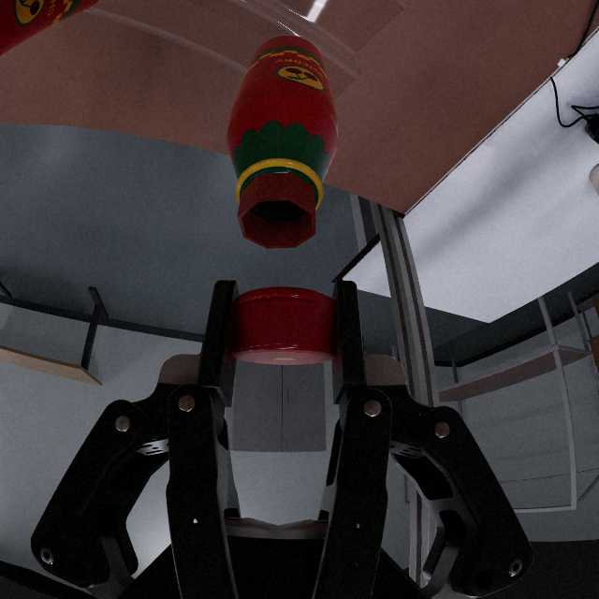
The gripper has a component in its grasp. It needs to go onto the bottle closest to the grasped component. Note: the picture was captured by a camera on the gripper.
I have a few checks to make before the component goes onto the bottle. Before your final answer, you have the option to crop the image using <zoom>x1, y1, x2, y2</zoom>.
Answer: <zoom>120, 130, 380, 390</zoom>
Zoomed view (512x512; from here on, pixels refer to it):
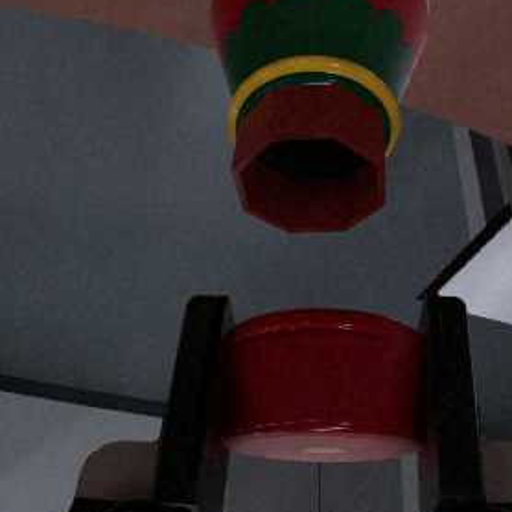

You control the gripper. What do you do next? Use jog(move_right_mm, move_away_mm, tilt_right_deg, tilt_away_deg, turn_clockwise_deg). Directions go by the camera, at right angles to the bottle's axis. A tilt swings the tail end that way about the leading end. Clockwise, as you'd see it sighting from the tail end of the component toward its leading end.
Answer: jog(-3.5, -8.3, 0, -8, 0)

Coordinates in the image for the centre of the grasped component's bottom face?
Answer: [325, 343]

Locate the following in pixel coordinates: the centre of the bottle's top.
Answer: [310, 187]

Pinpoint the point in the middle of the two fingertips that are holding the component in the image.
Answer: [326, 327]

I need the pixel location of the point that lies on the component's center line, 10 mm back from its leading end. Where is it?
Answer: [324, 399]

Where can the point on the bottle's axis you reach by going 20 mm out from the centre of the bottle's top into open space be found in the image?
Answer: [306, 275]

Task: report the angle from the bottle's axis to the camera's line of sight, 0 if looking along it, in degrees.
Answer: 49

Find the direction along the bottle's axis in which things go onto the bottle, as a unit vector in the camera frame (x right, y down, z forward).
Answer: [-0.01, -0.89, 0.46]

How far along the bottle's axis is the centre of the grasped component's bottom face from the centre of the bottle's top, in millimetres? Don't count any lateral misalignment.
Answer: 28.7 mm

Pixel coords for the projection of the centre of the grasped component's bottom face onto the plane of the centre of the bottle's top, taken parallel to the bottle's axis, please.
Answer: [327, 215]

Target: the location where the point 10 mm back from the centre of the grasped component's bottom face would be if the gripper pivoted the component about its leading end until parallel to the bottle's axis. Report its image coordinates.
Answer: [324, 396]

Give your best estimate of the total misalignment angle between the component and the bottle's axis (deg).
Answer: 8
